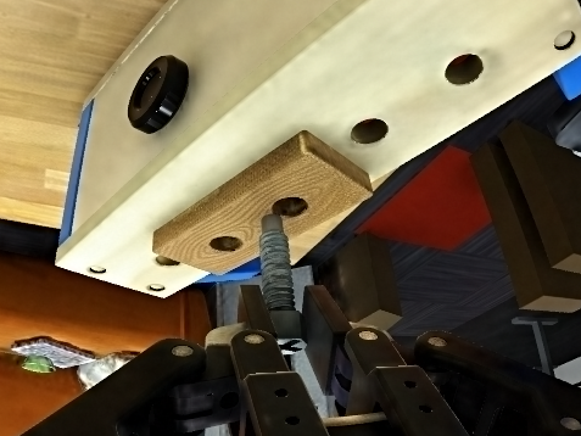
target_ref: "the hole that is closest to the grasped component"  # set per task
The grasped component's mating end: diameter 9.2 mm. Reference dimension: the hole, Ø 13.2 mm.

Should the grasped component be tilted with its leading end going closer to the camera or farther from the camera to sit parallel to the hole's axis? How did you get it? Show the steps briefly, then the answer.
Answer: Leading end at (271, 219)
50 mm back along its center line: (282, 341)
If it were straight, that would be at (282, 343)
The difference has a component of 2.0 px closer to the camera
At about 0.84 px/mm, that's 2.0 / 0.84 = 2.4 mm
Its back end leans asin(2.4 / 50) = 3° that way, so its leading end points farther from the camera
=> closer

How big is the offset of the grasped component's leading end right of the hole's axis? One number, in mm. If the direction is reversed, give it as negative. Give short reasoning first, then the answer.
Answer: Leading end at (271, 219), hole at (289, 207)
Gap along the axis ≈ 0.4 mm
Pushed straight in, it lands at (271, 218)
Its miss has a component of 19.4 px left
Scale that way ≈ 2.6 px/mm
Offset = 19.4 / 2.6 = 7.5 mm
=> -7.5

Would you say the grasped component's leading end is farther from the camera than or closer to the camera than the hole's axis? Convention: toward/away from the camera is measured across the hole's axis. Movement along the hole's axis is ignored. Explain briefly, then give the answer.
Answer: Leading end at (271, 219), hole at (289, 207)
Gap along the axis ≈ 0.4 mm
Pushed straight in, it lands at (271, 218)
Its miss has a component of 8.8 px farther from the camera
Scale that way ≈ 1.38 px/mm
Offset = 8.8 / 1.38 = 6.4 mm
=> farther
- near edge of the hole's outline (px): (288, 197)
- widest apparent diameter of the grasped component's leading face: 22 px
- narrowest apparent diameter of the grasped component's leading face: 12 px
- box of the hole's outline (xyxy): [272, 197, 306, 216]
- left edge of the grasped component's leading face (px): (260, 220)
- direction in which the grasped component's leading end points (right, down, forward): [-0.02, -0.81, 0.58]
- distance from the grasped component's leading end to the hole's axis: 9.8 mm
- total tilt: 3°
